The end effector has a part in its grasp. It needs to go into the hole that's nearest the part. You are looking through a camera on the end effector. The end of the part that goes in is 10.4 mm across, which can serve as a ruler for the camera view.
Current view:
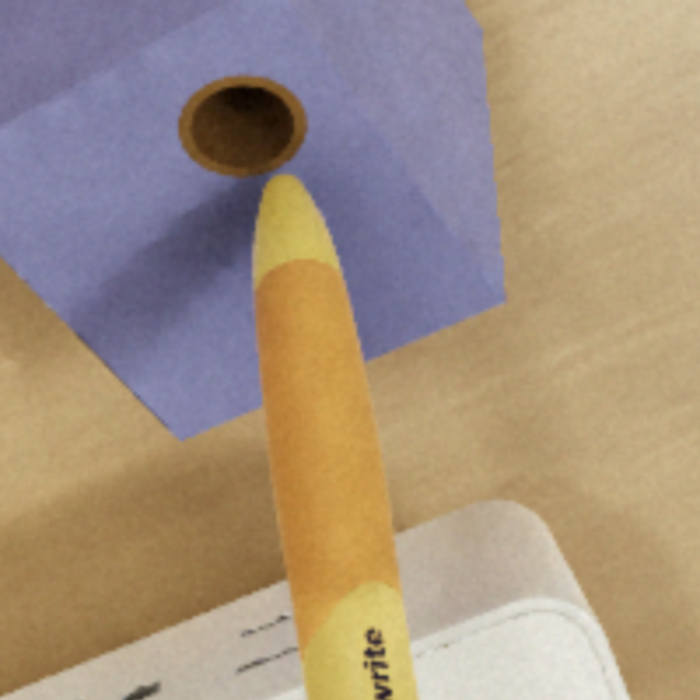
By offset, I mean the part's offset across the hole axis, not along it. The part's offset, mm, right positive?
4 mm
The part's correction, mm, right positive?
-4 mm
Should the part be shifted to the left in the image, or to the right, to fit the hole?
It should be shifted to the left.
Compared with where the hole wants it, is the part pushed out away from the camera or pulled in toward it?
Pushed out
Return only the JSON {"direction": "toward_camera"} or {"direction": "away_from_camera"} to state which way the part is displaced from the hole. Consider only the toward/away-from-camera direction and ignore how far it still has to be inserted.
{"direction": "away_from_camera"}
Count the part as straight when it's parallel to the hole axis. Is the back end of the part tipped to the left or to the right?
right
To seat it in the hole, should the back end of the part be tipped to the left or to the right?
left
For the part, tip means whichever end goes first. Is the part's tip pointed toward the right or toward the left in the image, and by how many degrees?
Toward the left, 5.4°
